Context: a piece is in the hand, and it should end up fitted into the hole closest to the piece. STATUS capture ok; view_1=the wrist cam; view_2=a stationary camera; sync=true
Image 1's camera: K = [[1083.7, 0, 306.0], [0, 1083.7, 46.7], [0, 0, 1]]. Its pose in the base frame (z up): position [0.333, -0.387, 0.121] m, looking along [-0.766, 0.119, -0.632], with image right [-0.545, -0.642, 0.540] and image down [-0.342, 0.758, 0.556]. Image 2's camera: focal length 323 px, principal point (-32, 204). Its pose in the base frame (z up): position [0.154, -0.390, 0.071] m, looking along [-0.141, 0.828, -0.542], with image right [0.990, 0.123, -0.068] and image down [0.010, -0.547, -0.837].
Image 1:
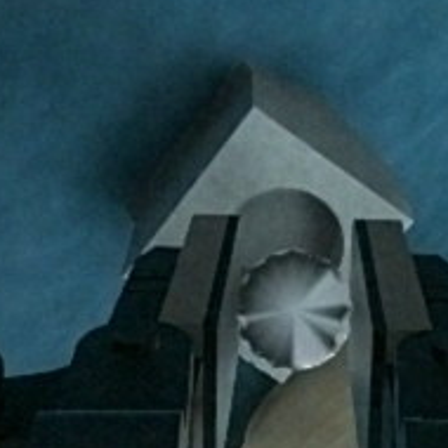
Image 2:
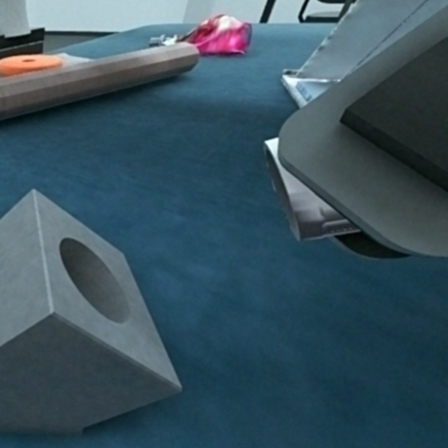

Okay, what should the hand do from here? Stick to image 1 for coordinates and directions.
Tilt the piece's tail end 25 degrees farther from the camera, pivoting on its leading end. Shift the piece 4.6 mm farther from the camera. Then push it straight in.
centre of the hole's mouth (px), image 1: (283, 245)
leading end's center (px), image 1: (295, 308)
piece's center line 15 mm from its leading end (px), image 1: (294, 309)
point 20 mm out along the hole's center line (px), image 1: (287, 292)
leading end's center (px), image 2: (280, 190)
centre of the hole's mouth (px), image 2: (94, 277)
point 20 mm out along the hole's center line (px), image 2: (173, 225)
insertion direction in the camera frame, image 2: [-0.59, 0.63, 0.50]
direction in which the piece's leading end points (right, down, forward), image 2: [-0.74, 0.25, 0.62]
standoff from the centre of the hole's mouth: 36.0 mm
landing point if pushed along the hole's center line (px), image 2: (106, 295)
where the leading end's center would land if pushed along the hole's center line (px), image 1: (286, 221)
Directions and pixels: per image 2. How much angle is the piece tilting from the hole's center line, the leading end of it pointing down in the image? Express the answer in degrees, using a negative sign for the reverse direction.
-25
